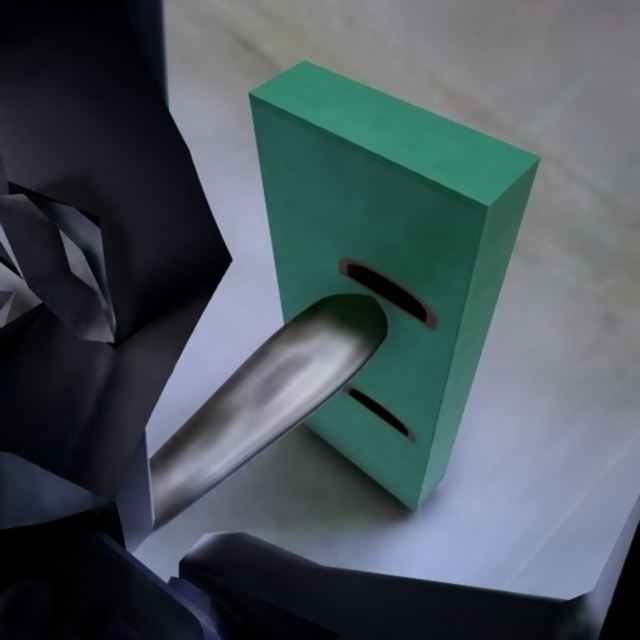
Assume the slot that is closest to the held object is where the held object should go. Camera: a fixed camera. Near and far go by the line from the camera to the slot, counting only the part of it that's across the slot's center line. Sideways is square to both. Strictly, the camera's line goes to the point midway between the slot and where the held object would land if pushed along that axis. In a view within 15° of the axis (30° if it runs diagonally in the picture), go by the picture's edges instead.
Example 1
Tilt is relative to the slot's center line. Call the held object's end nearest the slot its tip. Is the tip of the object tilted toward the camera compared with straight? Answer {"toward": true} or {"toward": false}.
{"toward": false}

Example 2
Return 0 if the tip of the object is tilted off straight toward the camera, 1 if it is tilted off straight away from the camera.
1
